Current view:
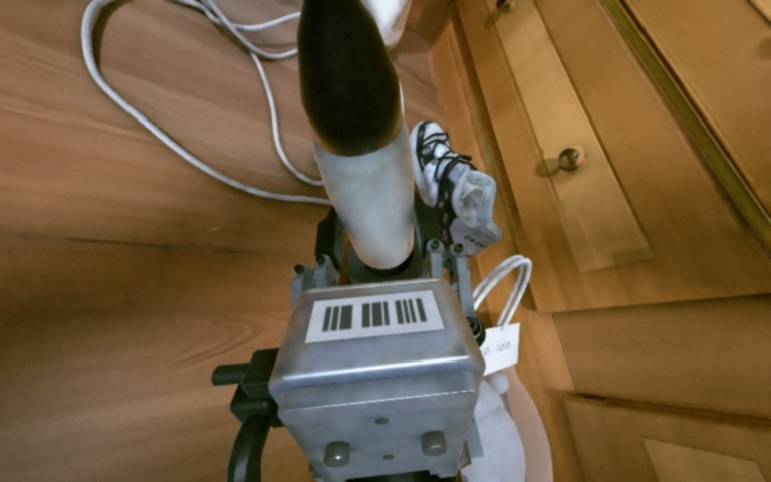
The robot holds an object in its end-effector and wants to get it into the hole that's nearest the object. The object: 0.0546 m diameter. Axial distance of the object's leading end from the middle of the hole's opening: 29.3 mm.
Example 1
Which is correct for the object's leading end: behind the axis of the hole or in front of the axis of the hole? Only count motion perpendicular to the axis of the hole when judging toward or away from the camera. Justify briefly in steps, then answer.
Leading end at (384, 243), hole at (386, 251)
Gap along the axis ≈ 29.3 mm
Pushed straight in, it lands at (387, 256)
Its miss has a component of 4.8 px toward the viewer
Scale that way ≈ 0.84 px/mm
Offset = 4.8 / 0.84 = 5.7 mm
Answer: In front
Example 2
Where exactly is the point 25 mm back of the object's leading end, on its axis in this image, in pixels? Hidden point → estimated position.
(381, 230)
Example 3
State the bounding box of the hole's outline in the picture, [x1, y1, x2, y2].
[360, 229, 413, 276]
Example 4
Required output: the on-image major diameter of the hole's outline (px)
53
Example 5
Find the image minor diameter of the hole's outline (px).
47
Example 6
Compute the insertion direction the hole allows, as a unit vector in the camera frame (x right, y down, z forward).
[0.10, 0.48, 0.87]
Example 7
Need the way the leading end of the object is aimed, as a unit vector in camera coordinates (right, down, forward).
[0.10, 0.46, 0.88]
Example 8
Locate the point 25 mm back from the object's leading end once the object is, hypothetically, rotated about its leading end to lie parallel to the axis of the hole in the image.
(381, 229)
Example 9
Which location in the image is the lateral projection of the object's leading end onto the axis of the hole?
(383, 238)
